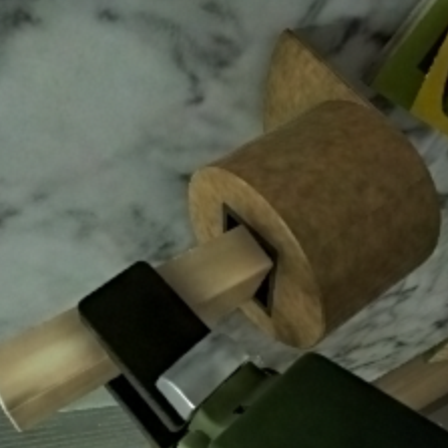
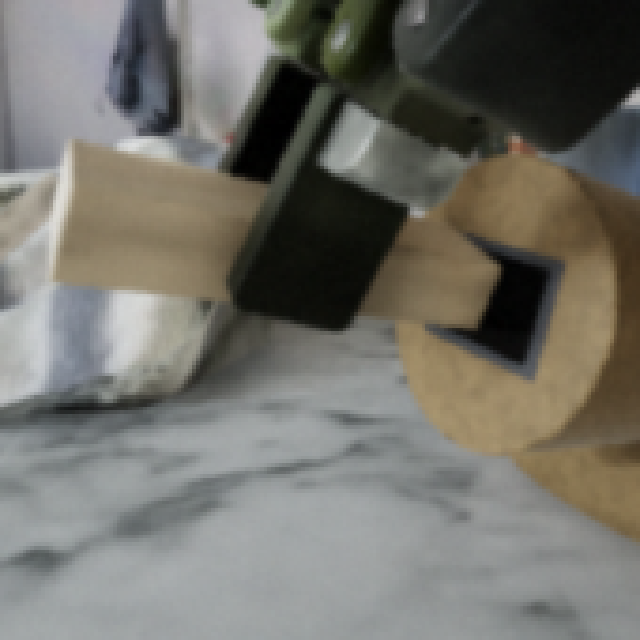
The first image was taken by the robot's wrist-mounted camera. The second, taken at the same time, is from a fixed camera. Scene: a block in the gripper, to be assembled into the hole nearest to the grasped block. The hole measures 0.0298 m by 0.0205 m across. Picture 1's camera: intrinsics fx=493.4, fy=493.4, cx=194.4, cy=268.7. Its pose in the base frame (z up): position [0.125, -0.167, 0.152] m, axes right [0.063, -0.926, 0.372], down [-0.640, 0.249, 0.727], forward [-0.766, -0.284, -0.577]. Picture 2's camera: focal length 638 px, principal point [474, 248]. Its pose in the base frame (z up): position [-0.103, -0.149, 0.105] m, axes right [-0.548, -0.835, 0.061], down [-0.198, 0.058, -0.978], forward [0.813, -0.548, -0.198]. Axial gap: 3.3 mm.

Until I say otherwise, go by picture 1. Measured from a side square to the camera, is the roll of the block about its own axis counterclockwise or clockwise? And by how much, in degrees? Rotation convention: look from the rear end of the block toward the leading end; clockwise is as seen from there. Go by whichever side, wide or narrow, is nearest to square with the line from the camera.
17.8° counterclockwise
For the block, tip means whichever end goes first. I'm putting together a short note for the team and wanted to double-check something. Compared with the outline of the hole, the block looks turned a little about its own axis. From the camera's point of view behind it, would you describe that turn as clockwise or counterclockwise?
Clockwise
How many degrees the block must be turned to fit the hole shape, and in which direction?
13.3° counterclockwise
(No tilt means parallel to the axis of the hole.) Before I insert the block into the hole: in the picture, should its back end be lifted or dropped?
Dropped
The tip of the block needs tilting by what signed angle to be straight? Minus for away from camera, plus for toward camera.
+5.8°
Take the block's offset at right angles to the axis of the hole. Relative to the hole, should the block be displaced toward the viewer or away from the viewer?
Away from the viewer
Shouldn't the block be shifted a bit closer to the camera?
No
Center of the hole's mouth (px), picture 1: [247, 262]
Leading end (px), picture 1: [247, 263]
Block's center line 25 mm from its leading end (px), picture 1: [178, 300]
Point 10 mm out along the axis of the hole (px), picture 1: [222, 278]
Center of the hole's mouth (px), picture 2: [487, 298]
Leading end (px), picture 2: [462, 274]
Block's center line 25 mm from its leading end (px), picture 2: [363, 257]
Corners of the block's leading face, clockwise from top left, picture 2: [449, 223], [504, 267], [477, 330], [427, 280]
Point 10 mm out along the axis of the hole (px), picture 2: [454, 294]
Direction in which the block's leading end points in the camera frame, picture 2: [0.79, 0.16, 0.59]
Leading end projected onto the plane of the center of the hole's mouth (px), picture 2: [473, 276]
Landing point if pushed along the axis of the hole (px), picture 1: [255, 258]
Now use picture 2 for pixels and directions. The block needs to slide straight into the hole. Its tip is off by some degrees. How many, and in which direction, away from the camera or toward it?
7.4 degrees, toward the camera.
